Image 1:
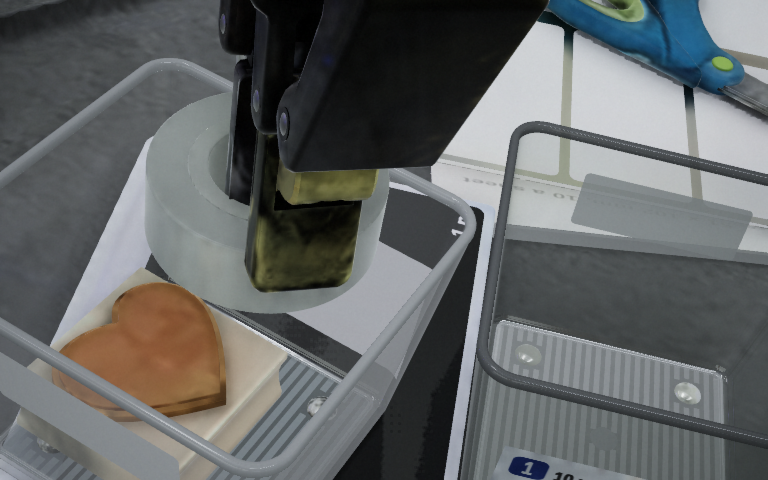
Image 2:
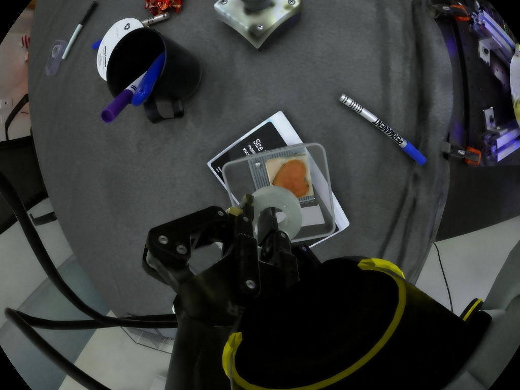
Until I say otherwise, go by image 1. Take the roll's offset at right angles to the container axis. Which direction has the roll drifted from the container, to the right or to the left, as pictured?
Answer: It has drifted to the right.

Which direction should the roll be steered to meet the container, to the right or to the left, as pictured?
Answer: It should be steered to the left.

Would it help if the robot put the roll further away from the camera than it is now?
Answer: No

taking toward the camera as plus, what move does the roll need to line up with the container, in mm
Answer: +1 mm

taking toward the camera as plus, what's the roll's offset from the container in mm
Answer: -1 mm
